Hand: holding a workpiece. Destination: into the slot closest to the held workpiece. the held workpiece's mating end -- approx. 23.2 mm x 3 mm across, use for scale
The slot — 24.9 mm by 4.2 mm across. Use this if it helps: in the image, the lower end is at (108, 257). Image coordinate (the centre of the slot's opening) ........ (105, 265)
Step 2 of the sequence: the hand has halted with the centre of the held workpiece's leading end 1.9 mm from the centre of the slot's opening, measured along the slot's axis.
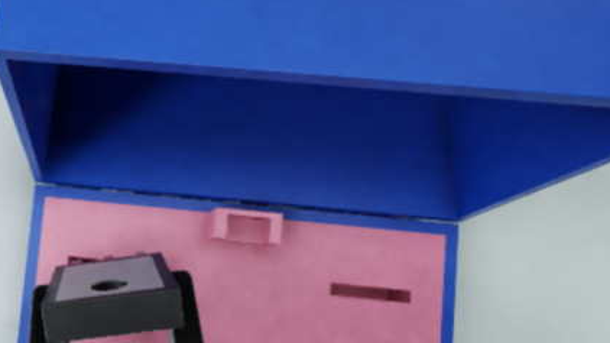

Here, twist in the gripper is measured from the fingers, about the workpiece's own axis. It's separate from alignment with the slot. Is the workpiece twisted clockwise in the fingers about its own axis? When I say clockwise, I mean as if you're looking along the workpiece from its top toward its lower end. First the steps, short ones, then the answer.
Across its lower end, its midline runs from (75, 261) to (142, 252)
Square in the fingers, that would run from (75, 260) to (142, 253)
So it's rolled about 2° counterclockwise
Final answer: No
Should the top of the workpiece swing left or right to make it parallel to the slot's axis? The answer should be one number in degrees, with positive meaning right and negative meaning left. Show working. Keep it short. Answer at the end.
Lower end at (108, 257)
50 mm back along its center line: (112, 310)
If it were straight, that would be at (108, 248)
The difference has a component of 3.1 px right
At about 4.51 px/mm, that's 3.1 / 4.51 = 0.7 mm
Its top leans asin(0.7 / 50) = 1° that way, so its lower end points left
Final answer: -1
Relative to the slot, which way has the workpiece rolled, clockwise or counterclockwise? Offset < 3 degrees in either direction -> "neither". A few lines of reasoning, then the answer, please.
Across its lower end, its midline runs from (75, 261) to (142, 252)
Matched to the slot, that would run from (75, 254) to (142, 260)
So it's rolled about 14° counterclockwise
Final answer: Counterclockwise
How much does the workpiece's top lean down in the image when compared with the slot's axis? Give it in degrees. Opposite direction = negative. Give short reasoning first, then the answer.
Lower end at (108, 257)
50 mm back along its center line: (112, 310)
If it were straight, that would be at (108, 248)
The difference has a component of 62.0 px down in the image
At about 4.52 px/mm, that's 62.0 / 4.52 = 13.7 mm
Its top leans asin(13.7 / 50) = 16° that way, so its lower end points up in the image
Final answer: 16
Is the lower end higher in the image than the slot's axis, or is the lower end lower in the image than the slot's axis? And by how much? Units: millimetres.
Higher, 2.5 mm
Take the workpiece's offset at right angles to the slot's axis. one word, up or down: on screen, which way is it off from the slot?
up
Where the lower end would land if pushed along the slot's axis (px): (108, 257)
